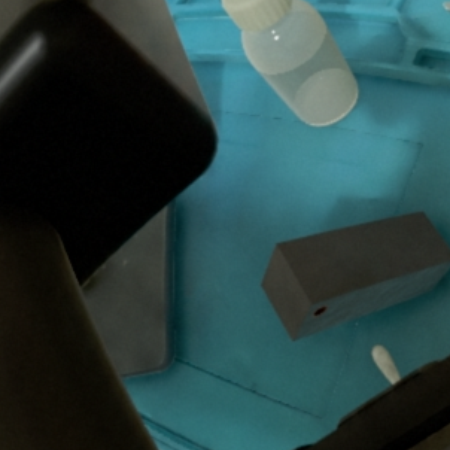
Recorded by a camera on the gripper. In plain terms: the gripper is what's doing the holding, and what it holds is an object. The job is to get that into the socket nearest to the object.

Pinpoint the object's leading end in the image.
(375, 346)

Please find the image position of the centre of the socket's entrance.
(320, 311)

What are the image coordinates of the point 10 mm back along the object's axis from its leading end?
(391, 374)

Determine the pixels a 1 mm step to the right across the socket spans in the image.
3.0

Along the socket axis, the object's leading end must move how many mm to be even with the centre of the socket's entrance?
24.0 mm

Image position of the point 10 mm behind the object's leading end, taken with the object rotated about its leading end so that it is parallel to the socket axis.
(392, 373)

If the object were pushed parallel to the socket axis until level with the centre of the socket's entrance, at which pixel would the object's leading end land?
(336, 284)

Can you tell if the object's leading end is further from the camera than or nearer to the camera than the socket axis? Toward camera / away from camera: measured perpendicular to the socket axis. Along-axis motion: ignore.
nearer

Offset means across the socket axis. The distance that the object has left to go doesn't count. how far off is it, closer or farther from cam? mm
closer, 12.8 mm

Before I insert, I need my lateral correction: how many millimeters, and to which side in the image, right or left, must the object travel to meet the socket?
9.0 mm, left

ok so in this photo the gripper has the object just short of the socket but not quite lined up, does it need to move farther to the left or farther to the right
farther to the left

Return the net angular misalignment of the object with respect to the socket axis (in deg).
2°

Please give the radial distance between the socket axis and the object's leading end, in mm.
15.6 mm
